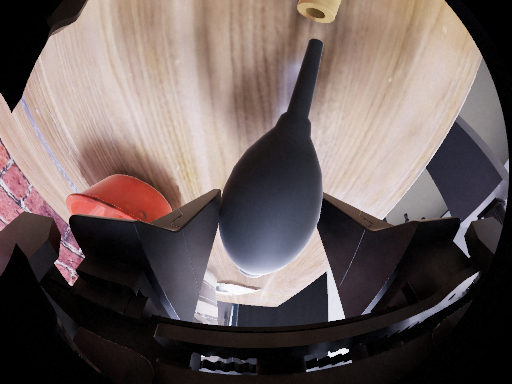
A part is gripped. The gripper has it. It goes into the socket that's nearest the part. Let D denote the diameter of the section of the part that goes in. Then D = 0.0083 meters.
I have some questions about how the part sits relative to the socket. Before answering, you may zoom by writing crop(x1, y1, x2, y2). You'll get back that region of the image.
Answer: crop(240, 0, 370, 130)
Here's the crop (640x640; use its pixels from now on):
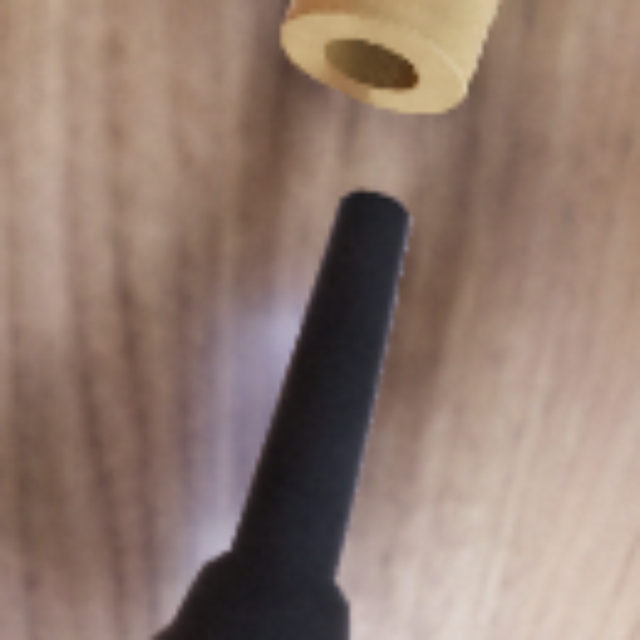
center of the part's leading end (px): (377, 201)
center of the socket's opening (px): (371, 65)
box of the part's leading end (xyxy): [341, 186, 413, 215]
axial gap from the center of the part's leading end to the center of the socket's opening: 16 mm
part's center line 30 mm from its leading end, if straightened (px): (267, 489)
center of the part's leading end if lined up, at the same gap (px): (320, 195)
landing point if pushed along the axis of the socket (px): (428, 66)
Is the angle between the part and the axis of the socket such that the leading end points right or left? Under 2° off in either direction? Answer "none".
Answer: left
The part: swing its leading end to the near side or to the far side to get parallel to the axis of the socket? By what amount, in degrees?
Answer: far side, 2°
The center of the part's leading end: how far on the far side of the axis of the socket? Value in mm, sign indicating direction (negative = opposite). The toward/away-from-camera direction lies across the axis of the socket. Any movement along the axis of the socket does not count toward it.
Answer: -4
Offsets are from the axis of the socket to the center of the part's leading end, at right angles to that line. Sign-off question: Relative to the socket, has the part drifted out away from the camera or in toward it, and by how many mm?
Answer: In toward the camera, 4 mm
